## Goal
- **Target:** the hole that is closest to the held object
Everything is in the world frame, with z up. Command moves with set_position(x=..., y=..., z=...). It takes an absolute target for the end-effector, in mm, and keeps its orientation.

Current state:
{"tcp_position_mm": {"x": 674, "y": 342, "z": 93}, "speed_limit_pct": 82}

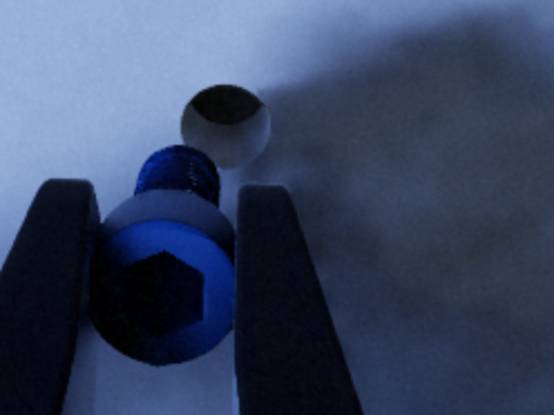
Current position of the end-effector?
{"x": 674, "y": 342, "z": 93}
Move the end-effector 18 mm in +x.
set_position(x=692, y=342, z=93)
